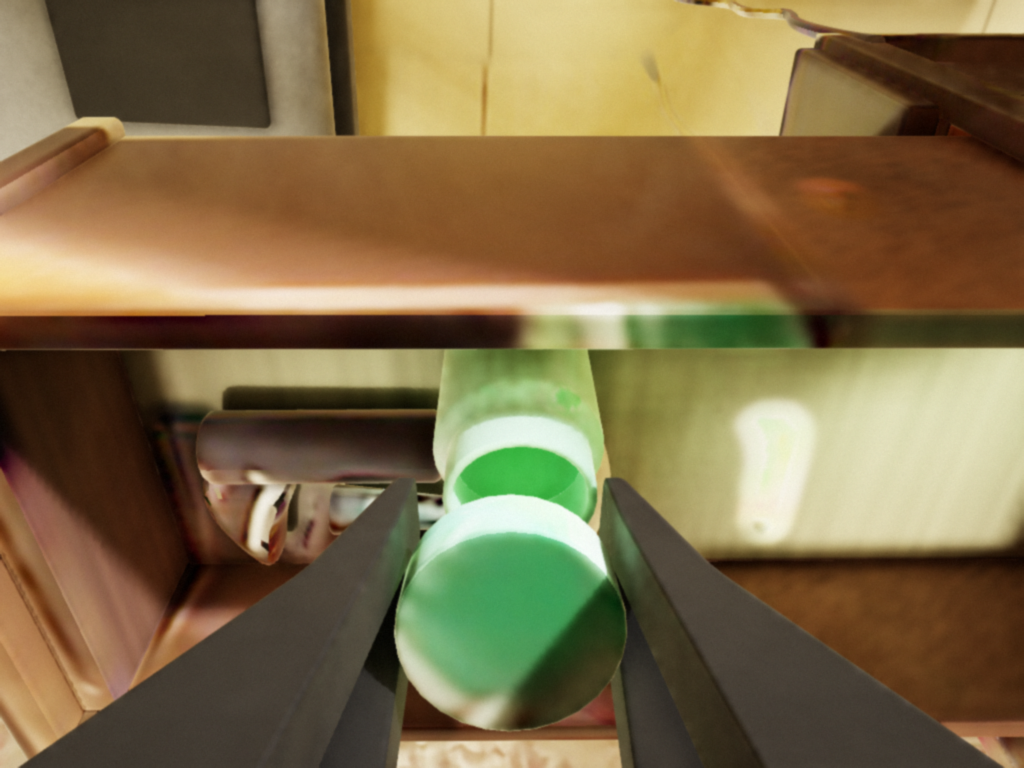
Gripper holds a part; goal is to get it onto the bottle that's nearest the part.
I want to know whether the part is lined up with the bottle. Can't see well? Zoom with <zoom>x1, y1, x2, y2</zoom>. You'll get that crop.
<zoom>340, 408, 700, 768</zoom>
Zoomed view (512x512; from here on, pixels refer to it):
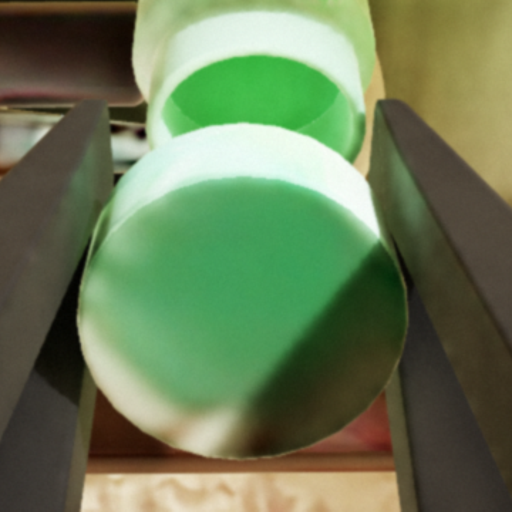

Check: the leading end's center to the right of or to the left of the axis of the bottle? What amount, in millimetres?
Left, 1.8 mm

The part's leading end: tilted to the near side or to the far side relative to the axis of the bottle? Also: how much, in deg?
Far side, 17 deg

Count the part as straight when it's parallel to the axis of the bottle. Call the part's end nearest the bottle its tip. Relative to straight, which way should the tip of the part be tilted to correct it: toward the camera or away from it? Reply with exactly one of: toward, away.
toward
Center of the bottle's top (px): x=256, y=134
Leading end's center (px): x=241, y=257
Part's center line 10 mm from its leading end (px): x=243, y=319
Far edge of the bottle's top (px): x=257, y=213
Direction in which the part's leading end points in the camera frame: [-0.01, -0.28, 0.96]
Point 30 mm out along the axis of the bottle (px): x=262, y=367
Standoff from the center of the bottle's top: 17.6 mm
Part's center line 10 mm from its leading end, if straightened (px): x=242, y=344
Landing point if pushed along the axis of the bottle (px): x=240, y=134
